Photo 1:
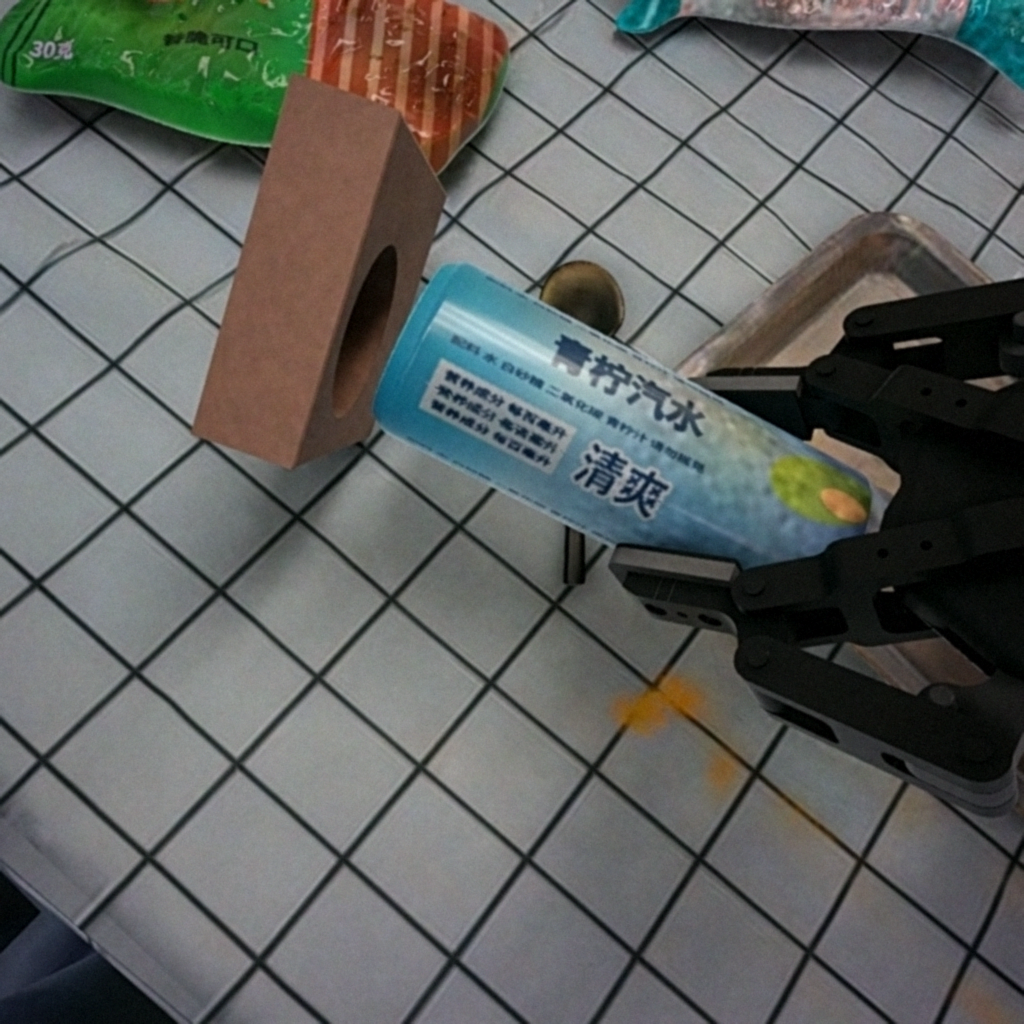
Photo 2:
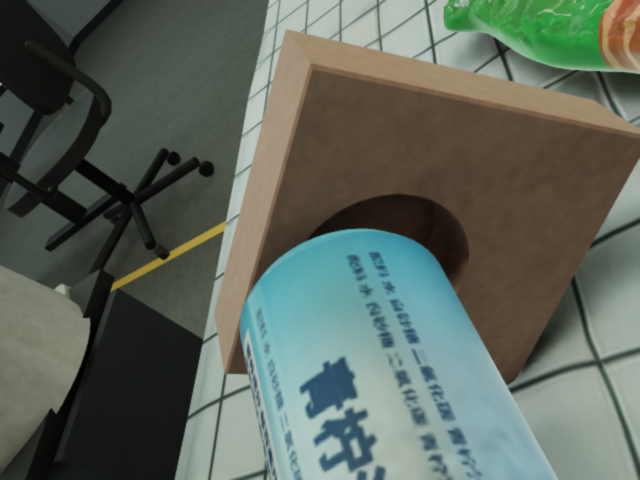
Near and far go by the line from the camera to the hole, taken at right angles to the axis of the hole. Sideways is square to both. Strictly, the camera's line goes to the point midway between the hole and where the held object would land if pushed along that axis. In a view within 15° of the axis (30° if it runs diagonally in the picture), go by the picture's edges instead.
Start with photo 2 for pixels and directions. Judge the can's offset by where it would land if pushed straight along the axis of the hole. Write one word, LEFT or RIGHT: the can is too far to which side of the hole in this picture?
LEFT
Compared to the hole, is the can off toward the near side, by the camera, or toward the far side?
Toward the near side, 13.9 mm.
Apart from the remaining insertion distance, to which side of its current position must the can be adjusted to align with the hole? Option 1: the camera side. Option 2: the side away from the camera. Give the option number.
2
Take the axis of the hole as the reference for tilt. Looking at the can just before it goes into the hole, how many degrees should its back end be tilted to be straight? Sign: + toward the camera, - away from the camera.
+7.9°
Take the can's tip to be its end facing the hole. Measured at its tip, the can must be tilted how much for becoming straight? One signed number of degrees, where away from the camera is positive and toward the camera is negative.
+7.9°
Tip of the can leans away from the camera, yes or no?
No
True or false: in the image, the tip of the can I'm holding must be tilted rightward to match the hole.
False
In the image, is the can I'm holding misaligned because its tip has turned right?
Yes
